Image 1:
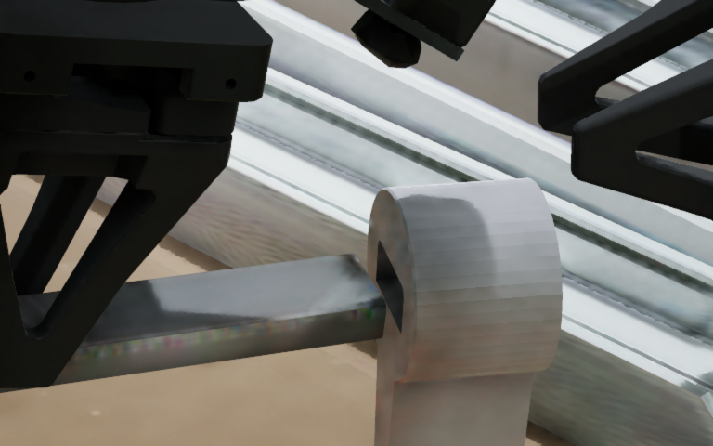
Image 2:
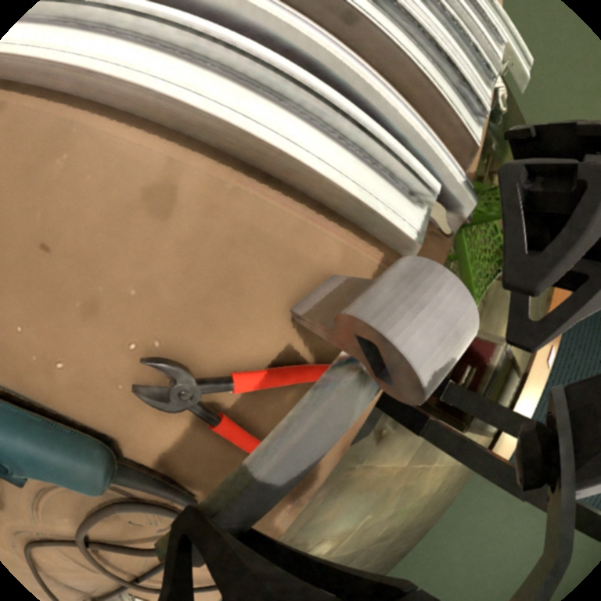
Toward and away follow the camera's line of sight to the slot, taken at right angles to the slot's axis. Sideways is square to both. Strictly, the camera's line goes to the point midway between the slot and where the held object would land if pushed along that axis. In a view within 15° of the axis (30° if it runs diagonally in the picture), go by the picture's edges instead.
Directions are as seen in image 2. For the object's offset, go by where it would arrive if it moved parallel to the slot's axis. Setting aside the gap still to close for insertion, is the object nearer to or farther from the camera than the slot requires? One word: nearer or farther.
farther
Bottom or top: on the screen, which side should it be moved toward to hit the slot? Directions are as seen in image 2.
bottom
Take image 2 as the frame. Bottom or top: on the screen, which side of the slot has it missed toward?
top
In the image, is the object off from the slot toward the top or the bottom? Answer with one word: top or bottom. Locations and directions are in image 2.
top
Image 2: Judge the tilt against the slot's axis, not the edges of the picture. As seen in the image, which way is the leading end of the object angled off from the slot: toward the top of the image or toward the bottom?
top
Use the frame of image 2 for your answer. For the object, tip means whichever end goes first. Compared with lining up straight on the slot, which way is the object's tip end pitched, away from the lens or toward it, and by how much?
Toward the lens, 5°
